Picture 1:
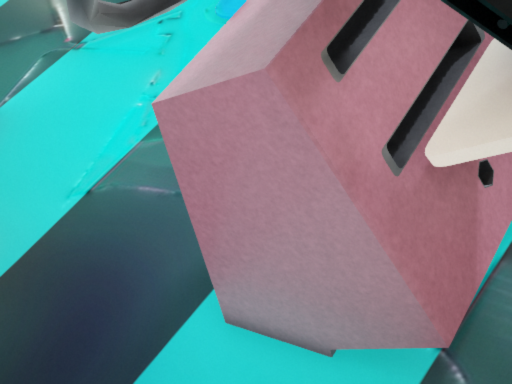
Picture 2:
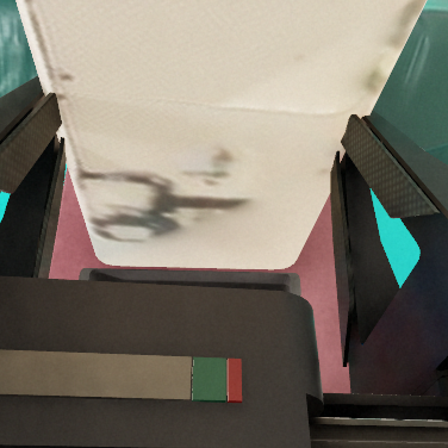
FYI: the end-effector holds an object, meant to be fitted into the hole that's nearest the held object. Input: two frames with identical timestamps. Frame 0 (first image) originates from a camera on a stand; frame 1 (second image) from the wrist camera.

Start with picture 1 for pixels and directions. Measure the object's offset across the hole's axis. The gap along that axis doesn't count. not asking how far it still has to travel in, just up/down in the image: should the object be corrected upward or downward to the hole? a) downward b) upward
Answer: b

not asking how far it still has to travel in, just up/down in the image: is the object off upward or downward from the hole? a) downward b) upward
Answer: a

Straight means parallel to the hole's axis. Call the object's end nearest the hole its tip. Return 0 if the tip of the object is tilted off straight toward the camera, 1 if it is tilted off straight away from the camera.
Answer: 1

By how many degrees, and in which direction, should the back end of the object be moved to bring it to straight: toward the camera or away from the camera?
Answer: 3°, away from the camera

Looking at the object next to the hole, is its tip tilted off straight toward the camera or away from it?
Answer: Its tip is tilted off away from the camera.

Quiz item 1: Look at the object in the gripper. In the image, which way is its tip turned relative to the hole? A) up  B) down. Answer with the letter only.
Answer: B

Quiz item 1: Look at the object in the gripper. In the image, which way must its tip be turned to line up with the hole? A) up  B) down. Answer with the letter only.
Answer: A
